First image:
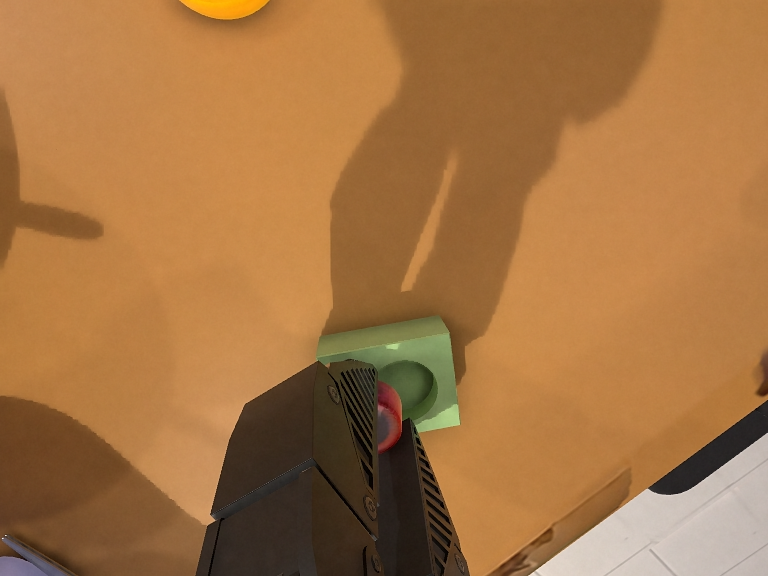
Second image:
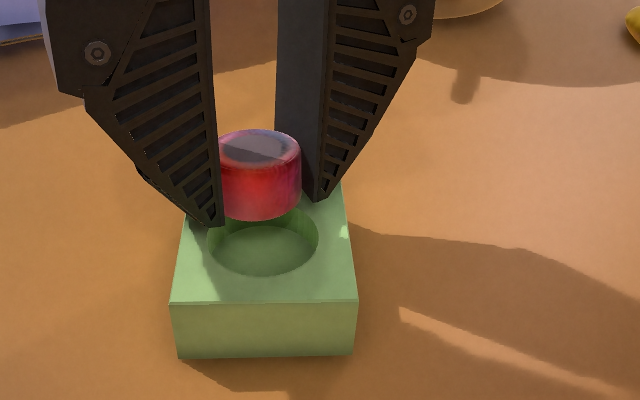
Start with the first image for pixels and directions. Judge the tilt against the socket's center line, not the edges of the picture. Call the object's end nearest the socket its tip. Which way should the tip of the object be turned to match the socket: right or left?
Left

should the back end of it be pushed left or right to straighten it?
right

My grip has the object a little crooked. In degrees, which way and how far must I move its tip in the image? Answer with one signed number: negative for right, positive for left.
6°

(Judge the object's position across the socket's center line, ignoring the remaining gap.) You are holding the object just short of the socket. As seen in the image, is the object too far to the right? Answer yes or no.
No

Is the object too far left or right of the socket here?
left

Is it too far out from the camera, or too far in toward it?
Too far out from the camera, 2 mm.

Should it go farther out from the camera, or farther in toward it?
Farther in toward the camera, 2 mm.

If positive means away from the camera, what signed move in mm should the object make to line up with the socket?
-2 mm

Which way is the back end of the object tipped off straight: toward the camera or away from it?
The back end is tipped away from the camera.

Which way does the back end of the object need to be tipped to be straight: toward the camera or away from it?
The back end needs to be tipped toward the camera.

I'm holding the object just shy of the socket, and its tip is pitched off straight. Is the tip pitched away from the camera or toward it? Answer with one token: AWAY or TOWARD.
TOWARD
